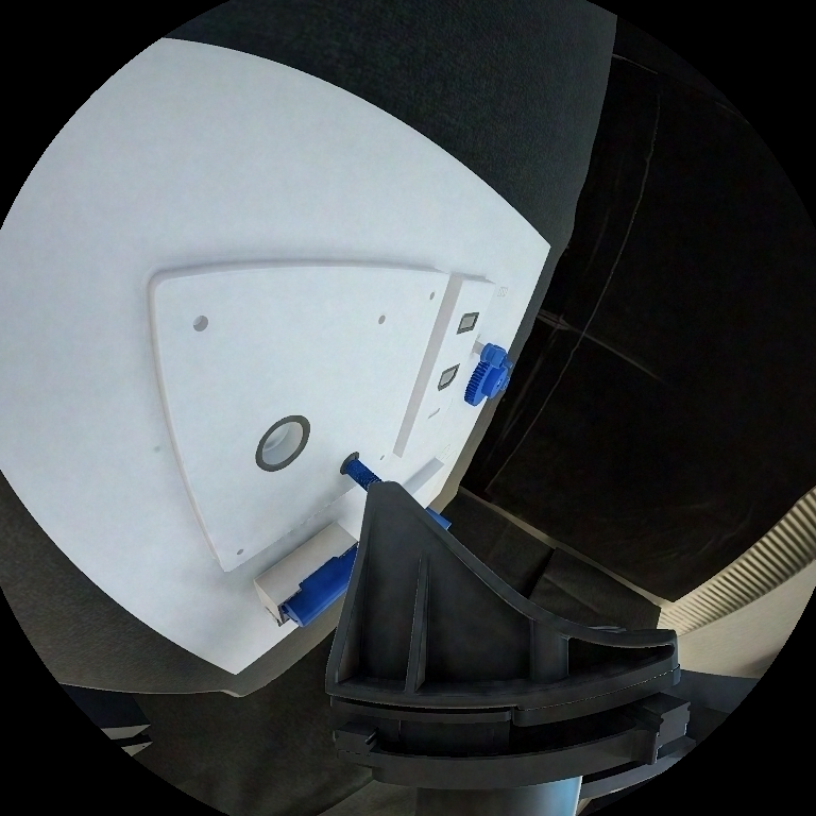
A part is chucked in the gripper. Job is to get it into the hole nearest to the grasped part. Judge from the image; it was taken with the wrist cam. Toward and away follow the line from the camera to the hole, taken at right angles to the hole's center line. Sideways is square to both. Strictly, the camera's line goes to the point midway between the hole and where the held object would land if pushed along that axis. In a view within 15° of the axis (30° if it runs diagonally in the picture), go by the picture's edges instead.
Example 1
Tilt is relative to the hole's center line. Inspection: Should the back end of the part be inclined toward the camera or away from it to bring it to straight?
The back end should be inclined 10.6° away from the camera.
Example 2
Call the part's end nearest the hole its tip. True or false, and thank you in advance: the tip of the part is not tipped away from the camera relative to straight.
False
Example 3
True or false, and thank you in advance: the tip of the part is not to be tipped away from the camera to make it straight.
True
